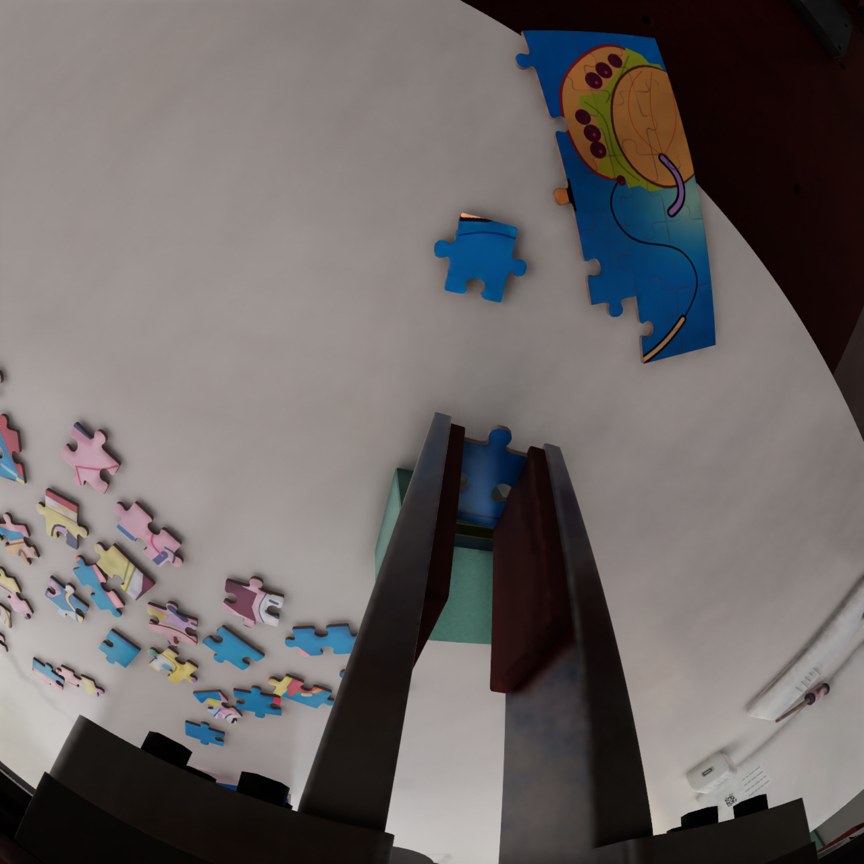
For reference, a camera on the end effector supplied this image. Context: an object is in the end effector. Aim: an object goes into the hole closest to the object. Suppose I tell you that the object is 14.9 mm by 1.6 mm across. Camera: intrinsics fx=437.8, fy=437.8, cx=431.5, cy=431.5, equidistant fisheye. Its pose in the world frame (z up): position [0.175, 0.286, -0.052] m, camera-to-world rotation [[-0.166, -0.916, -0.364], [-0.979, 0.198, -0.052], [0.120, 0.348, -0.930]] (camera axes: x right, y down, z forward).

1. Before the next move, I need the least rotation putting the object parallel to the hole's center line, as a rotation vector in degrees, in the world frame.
[6, 12, -2]
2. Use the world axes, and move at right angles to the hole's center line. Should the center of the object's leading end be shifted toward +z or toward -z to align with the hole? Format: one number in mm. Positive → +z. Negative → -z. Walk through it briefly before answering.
Move to the right ≈ 0.1 mm, along [-0.39, -0.85, 0.35]
Move further from the camera ≈ 1.9 mm, along [-0.15, -0.32, -0.94]
z: 0.1 × 0.35 + 1.9 × -0.94 = -1.8 mm
Final answer: -1.8
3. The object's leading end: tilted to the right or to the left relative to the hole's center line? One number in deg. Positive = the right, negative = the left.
-3
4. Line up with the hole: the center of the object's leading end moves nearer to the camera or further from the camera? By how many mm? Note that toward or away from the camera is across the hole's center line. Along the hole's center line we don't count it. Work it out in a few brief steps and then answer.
Leading end at (466, 519), hole at (462, 529)
Gap along the axis ≈ 3.8 mm
Pushed straight in, it lands at (461, 533)
Its miss has a component of 4.1 px nearer to the camera
Scale that way ≈ 2.14 px/mm
Offset = 4.1 / 2.14 = 1.9 mm
Final answer: 1.9 mm further
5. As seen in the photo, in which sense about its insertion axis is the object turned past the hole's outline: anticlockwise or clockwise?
clockwise
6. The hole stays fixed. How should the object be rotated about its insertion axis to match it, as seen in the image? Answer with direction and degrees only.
counterclockwise 9 degrees
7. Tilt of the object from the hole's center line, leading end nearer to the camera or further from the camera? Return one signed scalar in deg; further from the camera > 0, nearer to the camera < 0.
14
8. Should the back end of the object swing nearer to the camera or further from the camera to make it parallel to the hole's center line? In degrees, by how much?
14° further
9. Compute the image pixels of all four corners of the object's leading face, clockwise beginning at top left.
(433, 509), (497, 524), (497, 529), (433, 513)
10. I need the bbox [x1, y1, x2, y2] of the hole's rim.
[424, 518, 500, 540]
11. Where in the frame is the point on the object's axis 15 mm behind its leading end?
(487, 467)
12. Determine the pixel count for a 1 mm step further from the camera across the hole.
2.1
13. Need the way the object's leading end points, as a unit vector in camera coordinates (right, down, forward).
[-0.24, 0.81, 0.53]
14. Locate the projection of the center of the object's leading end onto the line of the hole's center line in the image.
(467, 515)
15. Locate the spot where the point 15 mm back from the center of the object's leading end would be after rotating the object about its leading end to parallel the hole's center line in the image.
(486, 459)
